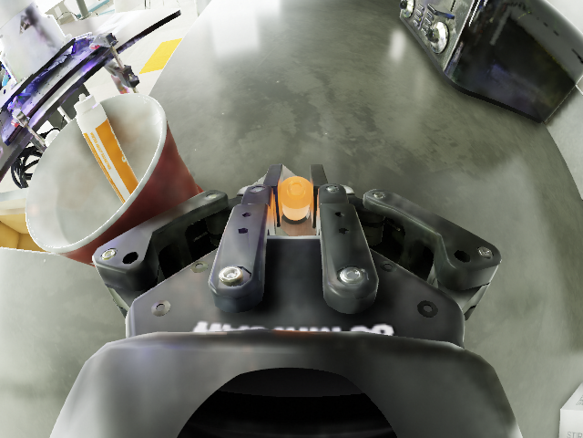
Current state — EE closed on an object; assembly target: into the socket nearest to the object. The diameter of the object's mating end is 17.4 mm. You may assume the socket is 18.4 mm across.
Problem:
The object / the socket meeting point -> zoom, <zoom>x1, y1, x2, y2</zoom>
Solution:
<zoom>250, 140, 350, 240</zoom>
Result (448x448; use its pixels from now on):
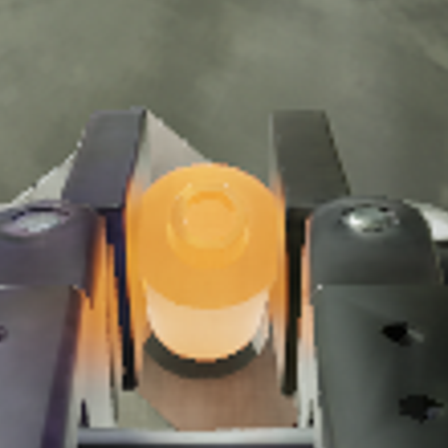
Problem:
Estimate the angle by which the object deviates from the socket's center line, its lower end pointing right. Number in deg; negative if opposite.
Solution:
0.4
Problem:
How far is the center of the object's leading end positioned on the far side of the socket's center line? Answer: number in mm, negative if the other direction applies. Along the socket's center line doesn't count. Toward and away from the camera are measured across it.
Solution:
0
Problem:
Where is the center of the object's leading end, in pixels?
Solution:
(204, 304)
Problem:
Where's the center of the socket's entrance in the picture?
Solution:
(202, 318)
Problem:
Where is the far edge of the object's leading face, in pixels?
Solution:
(208, 251)
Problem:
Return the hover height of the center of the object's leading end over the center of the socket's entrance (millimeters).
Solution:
5 mm
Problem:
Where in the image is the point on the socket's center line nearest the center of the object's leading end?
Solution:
(203, 302)
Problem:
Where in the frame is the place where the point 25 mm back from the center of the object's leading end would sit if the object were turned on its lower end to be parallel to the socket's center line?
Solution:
(211, 206)
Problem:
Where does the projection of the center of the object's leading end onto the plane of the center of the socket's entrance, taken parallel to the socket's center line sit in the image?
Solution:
(203, 320)
